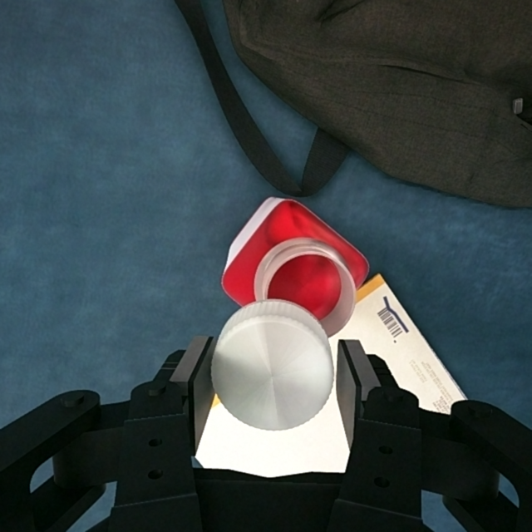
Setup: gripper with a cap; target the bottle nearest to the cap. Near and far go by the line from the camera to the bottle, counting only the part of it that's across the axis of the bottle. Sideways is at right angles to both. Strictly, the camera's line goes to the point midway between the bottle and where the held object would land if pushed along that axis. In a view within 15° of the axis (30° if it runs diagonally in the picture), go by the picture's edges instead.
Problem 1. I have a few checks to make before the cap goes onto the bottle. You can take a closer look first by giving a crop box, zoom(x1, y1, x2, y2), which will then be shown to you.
zoom(120, 210, 420, 510)
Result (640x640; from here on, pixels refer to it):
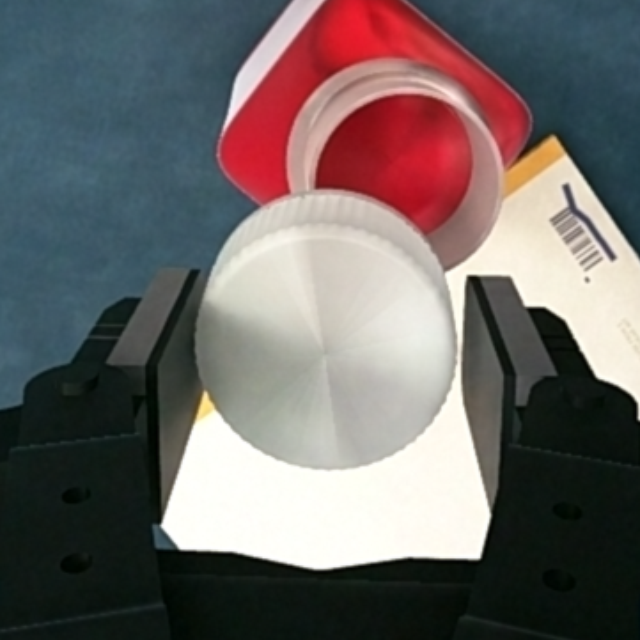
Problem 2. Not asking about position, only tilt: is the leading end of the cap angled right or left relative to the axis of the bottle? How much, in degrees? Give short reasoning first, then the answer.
Leading end at [329, 305]
10 mm back along its center line: [327, 330]
If it were straight, that would be at [333, 327]
The difference has a component of 6.8 px left
At about 6.3 px/mm, that's 6.8 / 6.3 = 1.1 mm
Its back end leans asin(1.1 / 10) = 6° that way, so its leading end points right
Final answer: Right, 6 degrees
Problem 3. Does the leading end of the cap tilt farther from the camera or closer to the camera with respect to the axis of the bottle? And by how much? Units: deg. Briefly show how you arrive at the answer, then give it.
Leading end at [329, 305]
10 mm back along its center line: [327, 330]
If it were straight, that would be at [333, 327]
The difference has a component of 0.3 px farther from the camera
At about 5.99 px/mm, that's 0.3 / 5.99 = 0.1 mm
Its back end leans asin(0.1 / 10) = 1° that way, so its leading end points closer to the camera
Final answer: Closer, 1 degree
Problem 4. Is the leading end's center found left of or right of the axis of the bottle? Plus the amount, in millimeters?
Left, 19.9 mm
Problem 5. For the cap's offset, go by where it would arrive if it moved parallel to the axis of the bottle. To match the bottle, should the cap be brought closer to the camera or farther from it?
Closer
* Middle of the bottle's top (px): [407, 186]
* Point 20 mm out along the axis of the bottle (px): [427, 216]
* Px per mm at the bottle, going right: 5.8
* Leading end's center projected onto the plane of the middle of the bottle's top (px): [326, 293]
